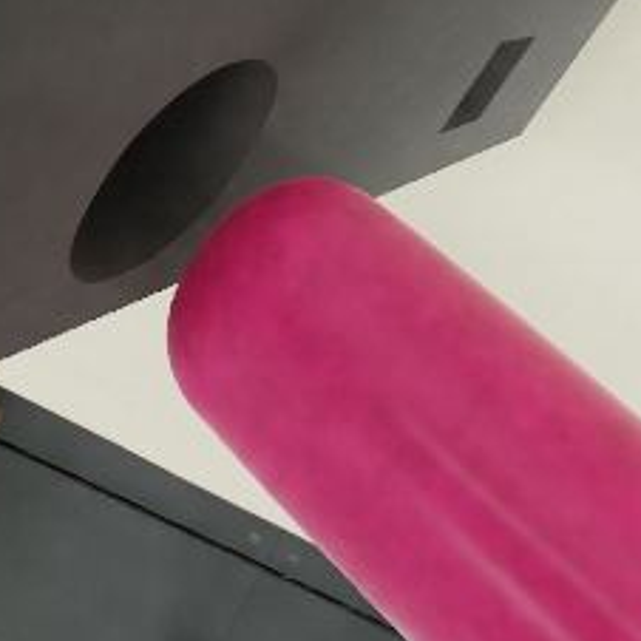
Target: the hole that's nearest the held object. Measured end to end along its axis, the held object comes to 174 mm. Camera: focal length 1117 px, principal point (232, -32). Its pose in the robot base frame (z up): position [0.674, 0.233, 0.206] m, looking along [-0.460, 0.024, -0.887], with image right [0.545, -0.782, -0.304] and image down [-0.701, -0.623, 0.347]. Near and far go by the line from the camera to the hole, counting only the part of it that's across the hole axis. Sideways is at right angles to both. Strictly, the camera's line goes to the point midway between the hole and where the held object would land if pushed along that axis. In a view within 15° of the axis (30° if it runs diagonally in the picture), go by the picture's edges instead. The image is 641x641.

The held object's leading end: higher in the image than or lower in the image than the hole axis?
lower

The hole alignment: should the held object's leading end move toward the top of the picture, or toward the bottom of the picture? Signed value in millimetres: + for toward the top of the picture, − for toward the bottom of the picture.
1.7

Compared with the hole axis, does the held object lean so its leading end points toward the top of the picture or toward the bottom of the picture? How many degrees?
down, 1 degree

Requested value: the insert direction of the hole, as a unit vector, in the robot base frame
[-0.18, 0.91, -0.37]

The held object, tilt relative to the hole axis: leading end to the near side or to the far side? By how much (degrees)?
near side, 1 degree

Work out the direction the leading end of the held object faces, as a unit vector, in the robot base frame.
[-0.19, 0.92, -0.35]

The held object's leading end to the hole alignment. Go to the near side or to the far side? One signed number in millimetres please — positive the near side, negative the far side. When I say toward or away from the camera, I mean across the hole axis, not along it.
5.3

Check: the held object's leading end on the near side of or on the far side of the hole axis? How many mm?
far side, 5.3 mm

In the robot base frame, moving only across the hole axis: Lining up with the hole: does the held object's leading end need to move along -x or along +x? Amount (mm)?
+x, 4.4 mm
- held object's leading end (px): (216, 237)
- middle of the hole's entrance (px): (178, 172)
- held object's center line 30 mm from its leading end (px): (518, 520)
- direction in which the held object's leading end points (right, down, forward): [-0.71, -0.56, 0.42]
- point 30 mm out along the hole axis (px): (480, 460)
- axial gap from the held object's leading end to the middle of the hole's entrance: 4.2 mm
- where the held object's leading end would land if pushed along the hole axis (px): (181, 203)
